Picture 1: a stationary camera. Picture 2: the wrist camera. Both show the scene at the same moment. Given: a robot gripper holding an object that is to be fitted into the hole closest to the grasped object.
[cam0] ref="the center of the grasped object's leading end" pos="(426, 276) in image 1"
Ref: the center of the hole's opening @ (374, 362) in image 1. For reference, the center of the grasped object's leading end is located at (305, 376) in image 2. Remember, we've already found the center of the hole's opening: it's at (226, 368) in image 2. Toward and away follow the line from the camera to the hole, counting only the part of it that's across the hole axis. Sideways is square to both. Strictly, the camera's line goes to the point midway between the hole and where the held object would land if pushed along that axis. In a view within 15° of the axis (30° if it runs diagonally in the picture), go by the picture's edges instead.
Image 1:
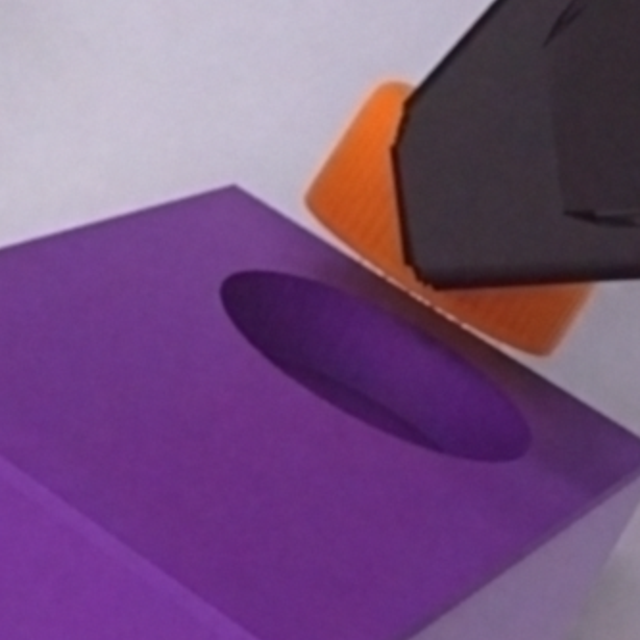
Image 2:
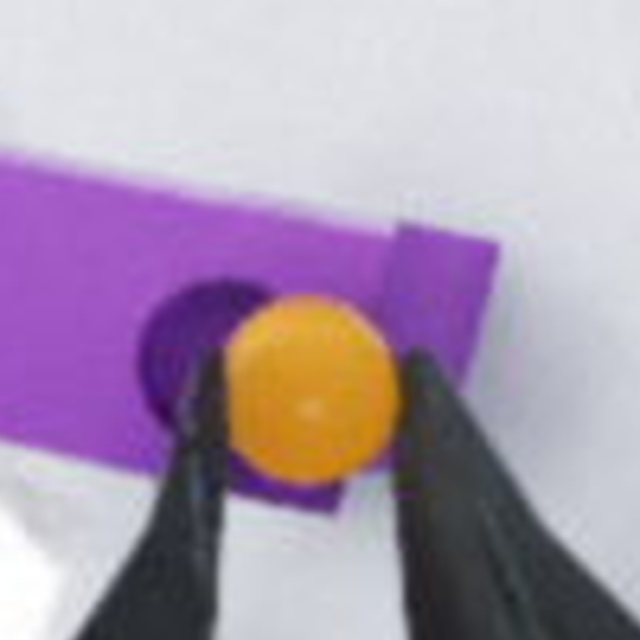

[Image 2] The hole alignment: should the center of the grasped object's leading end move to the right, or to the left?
Left
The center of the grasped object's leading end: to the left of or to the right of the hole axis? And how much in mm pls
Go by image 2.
Right, 9.3 mm
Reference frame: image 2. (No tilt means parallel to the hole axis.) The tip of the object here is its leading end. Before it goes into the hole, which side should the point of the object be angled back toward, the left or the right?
It should be angled back toward the right.
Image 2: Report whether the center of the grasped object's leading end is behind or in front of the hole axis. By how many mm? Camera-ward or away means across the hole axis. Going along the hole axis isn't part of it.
In front, 5.2 mm
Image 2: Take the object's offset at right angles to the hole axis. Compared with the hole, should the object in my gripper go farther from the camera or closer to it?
It should go farther from the camera.
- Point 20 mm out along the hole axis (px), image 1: (503, 117)
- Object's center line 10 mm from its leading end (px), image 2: (310, 403)
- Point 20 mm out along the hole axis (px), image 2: (197, 410)
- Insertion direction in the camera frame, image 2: [0.16, -0.04, 0.99]
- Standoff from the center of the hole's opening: 4.1 mm
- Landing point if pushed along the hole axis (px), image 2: (308, 368)
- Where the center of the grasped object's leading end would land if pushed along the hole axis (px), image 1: (401, 323)
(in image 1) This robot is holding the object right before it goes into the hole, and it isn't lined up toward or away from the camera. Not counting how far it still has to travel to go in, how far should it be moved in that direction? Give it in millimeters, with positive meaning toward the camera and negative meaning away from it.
+10.6 mm
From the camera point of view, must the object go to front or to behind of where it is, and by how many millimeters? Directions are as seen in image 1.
To front, 10.6 mm
